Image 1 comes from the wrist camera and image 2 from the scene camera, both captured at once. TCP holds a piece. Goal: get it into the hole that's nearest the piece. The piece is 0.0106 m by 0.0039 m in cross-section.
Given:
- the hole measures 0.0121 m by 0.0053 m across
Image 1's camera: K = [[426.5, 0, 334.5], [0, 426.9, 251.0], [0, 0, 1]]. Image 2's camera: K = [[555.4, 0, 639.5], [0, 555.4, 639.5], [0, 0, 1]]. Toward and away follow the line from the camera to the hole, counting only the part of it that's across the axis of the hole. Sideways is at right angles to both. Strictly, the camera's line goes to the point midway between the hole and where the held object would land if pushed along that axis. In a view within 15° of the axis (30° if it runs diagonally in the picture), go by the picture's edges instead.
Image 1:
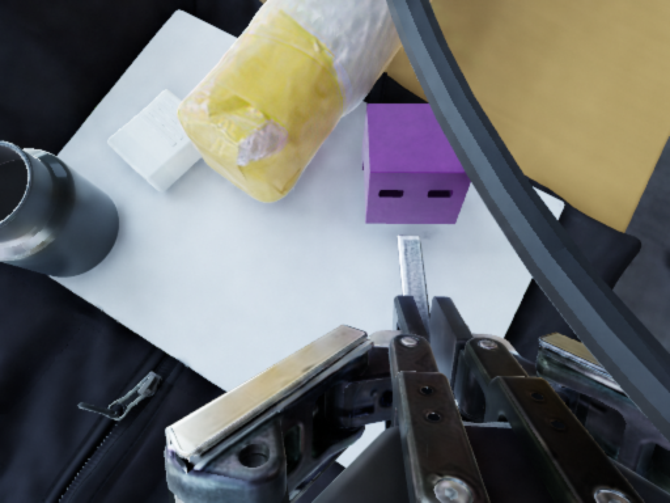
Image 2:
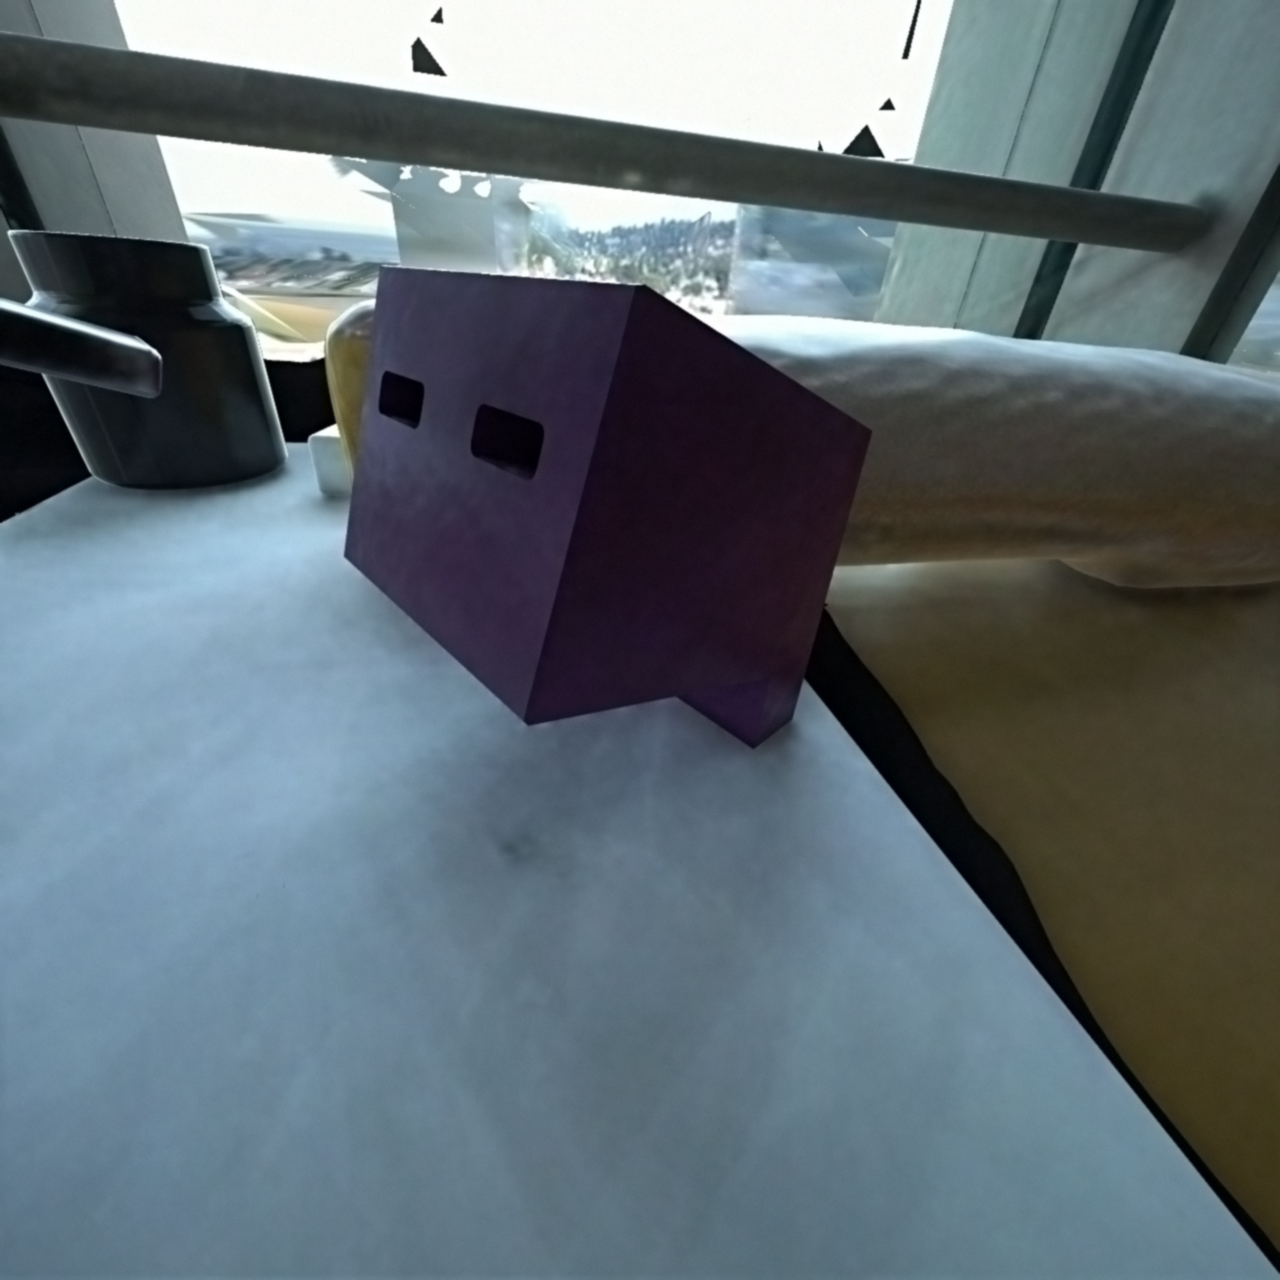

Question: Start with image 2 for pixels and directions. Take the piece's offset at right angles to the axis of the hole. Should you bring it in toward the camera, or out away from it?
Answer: Out away from it

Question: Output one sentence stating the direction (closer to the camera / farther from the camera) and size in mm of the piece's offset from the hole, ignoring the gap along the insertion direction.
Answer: The piece is 7 mm closer to the camera.

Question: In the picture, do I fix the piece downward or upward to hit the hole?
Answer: Fix it upward in the picture.

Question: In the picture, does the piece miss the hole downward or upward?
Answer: It misses downward in the picture.

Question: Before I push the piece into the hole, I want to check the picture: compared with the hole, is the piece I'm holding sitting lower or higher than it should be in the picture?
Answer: lower
